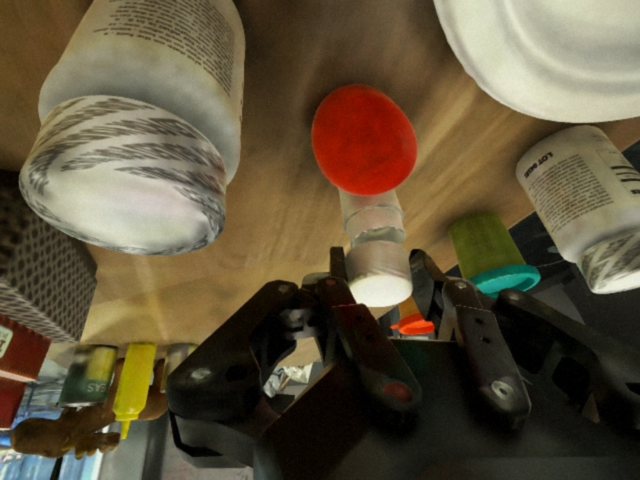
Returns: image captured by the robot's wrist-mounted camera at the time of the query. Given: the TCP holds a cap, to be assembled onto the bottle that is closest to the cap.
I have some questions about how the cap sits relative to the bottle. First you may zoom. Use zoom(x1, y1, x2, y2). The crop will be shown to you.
zoom(300, 200, 420, 320)
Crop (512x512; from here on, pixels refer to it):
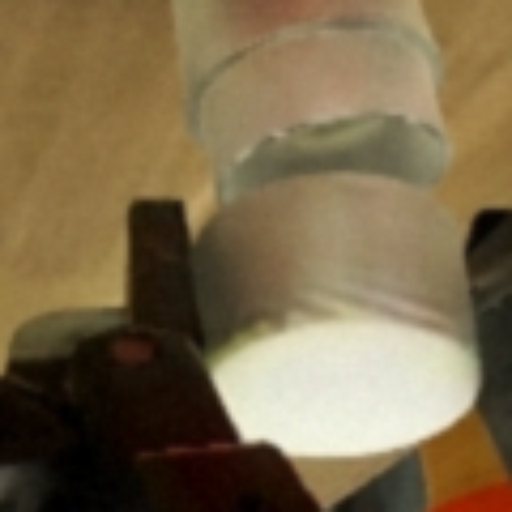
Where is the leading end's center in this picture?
(324, 254)
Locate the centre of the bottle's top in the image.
(332, 180)
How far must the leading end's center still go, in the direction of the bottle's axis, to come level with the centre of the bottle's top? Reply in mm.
8.5 mm
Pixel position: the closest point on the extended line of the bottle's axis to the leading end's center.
(345, 240)
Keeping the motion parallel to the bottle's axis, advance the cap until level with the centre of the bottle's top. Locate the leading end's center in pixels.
(311, 195)
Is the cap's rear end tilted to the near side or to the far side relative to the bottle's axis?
near side
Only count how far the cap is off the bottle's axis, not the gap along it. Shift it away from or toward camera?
Toward
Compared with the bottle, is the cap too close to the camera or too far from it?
Too far
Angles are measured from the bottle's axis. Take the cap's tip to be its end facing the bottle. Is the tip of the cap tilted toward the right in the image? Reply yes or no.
yes
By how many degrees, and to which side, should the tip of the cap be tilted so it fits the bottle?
5° to the left
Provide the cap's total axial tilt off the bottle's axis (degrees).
10°
